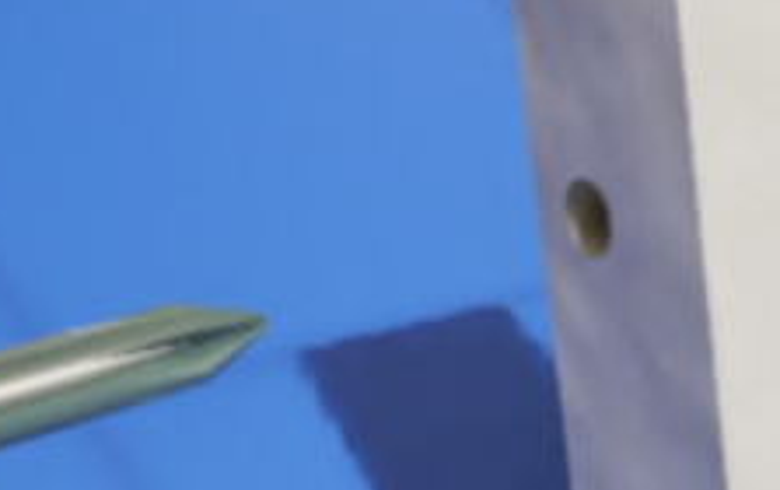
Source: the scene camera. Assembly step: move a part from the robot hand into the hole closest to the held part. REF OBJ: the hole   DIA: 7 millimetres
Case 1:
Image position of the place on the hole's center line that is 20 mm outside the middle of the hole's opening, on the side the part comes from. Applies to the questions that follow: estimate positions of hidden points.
(354, 264)

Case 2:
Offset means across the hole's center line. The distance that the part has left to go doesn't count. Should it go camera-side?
No.

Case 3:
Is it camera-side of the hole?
Yes.

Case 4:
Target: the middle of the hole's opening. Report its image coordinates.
(587, 218)

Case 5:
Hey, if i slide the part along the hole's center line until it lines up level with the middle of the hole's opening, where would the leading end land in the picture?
(605, 248)

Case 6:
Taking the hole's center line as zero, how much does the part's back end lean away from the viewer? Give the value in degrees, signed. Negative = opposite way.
4.1

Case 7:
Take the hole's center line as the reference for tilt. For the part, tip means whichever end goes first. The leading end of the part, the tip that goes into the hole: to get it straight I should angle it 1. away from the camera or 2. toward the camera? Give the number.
1

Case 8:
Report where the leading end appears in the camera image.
(263, 321)

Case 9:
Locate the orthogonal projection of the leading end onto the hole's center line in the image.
(245, 286)

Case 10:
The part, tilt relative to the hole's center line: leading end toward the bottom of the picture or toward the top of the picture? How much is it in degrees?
up, 5.1°

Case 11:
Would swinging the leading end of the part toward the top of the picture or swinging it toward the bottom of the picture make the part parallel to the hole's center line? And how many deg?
down, 5.1°

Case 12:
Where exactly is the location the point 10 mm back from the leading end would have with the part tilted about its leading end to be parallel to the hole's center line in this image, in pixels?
(111, 353)

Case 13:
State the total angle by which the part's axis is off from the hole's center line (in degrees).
6.5°
